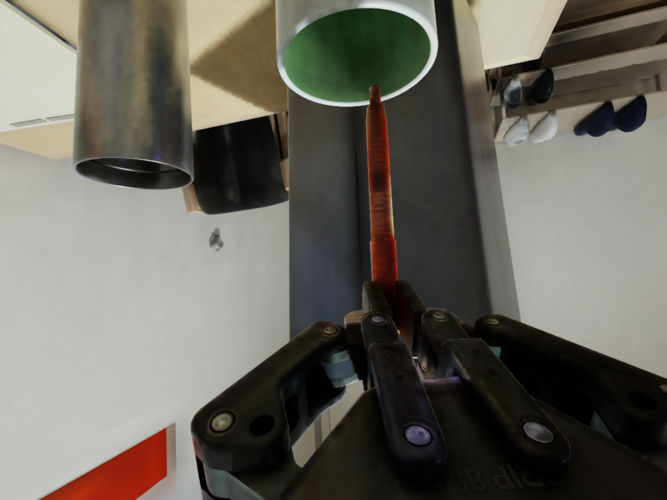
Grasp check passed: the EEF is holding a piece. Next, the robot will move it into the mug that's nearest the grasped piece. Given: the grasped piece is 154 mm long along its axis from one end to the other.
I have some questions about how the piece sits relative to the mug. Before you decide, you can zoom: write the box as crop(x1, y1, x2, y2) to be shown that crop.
crop(230, 0, 550, 320)
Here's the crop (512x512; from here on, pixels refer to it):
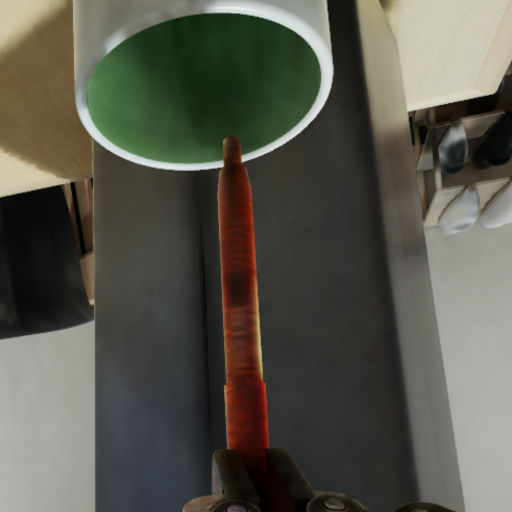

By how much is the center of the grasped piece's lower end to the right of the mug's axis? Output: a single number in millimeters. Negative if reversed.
9

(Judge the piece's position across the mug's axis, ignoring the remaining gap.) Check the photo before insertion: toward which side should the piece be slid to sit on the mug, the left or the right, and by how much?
The left, 9 mm

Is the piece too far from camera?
Yes

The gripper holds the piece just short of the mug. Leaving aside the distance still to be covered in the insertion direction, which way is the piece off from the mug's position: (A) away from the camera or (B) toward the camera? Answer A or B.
A

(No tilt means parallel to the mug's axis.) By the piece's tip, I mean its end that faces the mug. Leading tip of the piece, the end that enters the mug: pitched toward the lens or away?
Away

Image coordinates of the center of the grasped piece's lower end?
[231, 141]

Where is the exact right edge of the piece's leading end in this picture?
[240, 140]

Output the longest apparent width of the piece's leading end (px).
17 px

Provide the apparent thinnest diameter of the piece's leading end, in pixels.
11 px

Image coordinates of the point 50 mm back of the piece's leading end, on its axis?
[237, 267]

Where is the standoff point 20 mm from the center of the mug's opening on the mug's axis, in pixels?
[205, 163]

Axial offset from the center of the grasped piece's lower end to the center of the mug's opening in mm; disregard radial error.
3 mm

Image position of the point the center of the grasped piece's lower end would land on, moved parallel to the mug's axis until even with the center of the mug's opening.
[230, 132]
